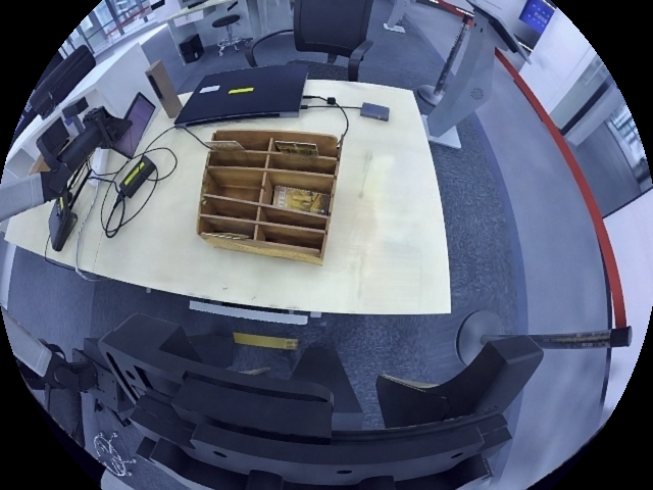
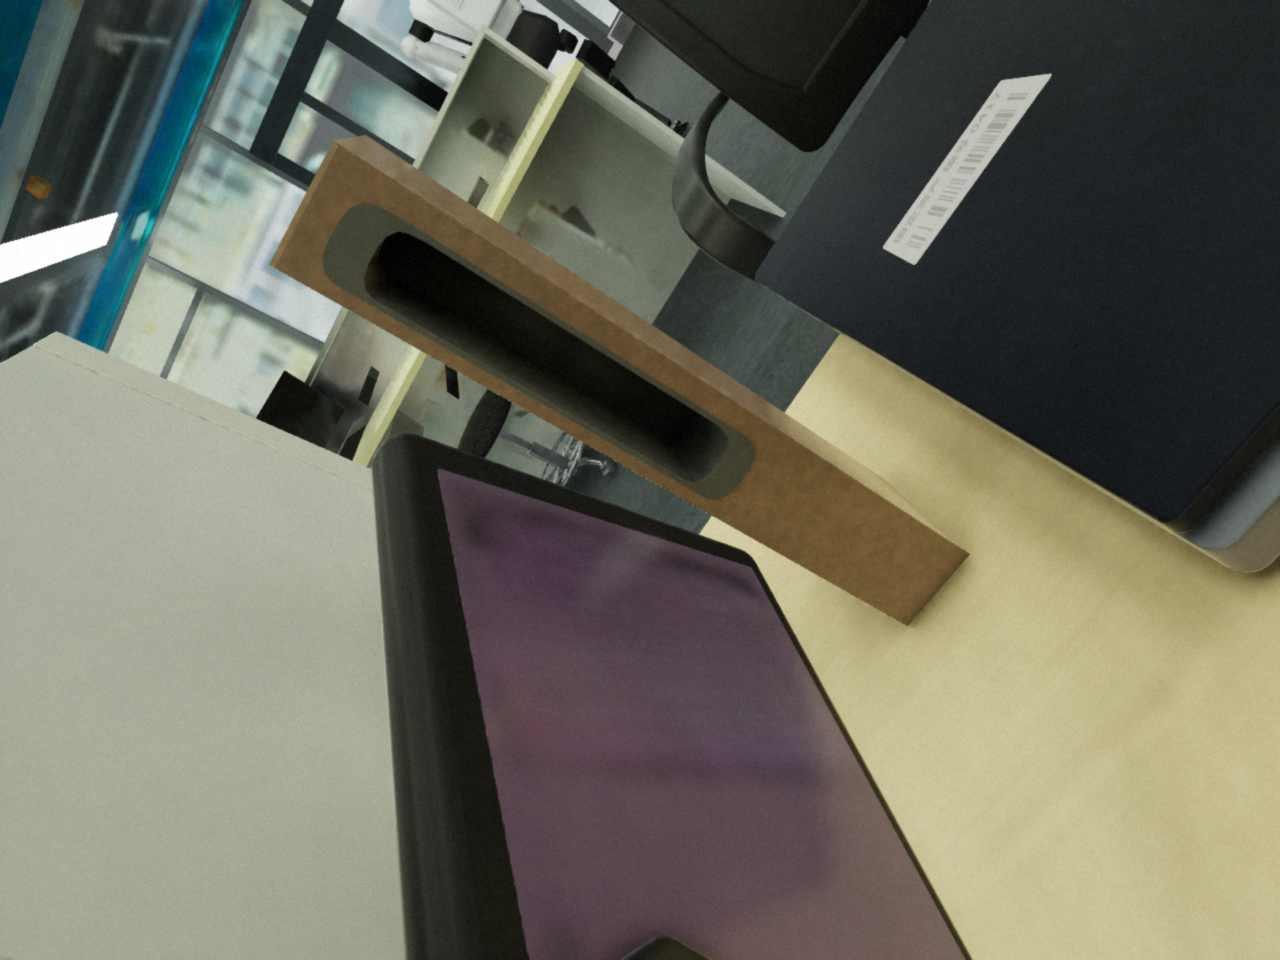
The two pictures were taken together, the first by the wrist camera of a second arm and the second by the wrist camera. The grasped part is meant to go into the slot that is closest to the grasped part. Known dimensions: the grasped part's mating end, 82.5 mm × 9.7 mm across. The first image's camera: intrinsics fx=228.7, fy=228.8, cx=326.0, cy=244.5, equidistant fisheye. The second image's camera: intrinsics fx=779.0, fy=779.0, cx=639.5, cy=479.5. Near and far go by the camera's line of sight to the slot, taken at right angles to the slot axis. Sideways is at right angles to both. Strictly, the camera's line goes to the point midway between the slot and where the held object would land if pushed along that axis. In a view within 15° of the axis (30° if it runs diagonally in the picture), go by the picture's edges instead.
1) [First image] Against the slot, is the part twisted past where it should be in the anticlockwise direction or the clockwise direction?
anticlockwise
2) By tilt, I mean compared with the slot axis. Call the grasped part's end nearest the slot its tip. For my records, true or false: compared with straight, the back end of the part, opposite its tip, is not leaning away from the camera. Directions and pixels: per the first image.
False
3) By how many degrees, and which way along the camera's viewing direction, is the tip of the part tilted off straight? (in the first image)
16° toward the camera
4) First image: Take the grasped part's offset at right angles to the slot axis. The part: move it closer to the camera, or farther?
Closer
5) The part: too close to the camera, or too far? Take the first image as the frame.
Too far
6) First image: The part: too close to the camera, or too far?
Too far
